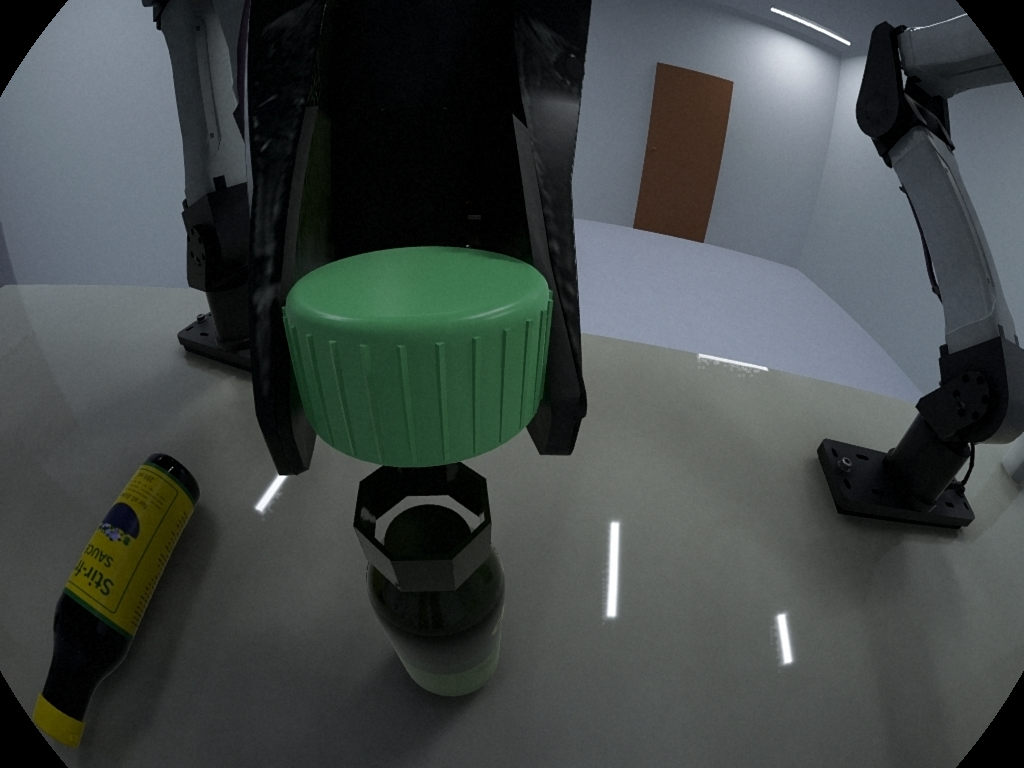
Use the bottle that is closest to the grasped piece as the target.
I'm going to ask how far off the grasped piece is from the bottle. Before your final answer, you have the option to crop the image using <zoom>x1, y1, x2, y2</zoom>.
<zoom>110, 160, 670, 720</zoom>
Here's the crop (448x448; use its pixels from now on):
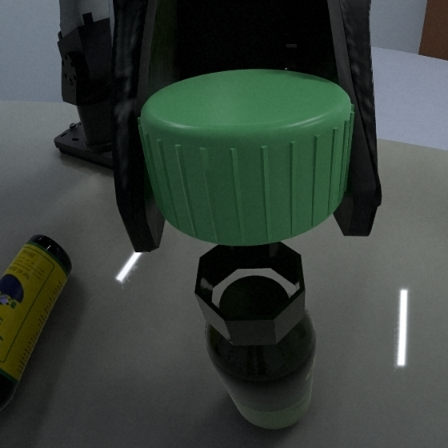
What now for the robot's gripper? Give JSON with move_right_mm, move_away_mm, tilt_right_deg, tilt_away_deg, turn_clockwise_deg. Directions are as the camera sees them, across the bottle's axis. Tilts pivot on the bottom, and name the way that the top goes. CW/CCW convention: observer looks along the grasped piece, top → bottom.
{"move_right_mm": -2.6, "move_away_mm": 3.6, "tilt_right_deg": 0, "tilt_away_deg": -4, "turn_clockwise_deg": 0}
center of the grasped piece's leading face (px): (249, 181)
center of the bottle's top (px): (249, 273)
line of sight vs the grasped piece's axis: 58 deg
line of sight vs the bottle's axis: 37 deg
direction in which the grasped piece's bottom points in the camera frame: [-0.05, 0.85, 0.53]
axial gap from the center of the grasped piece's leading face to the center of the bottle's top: 33.3 mm
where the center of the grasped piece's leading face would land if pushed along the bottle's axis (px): (260, 283)
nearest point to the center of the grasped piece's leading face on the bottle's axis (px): (235, 171)
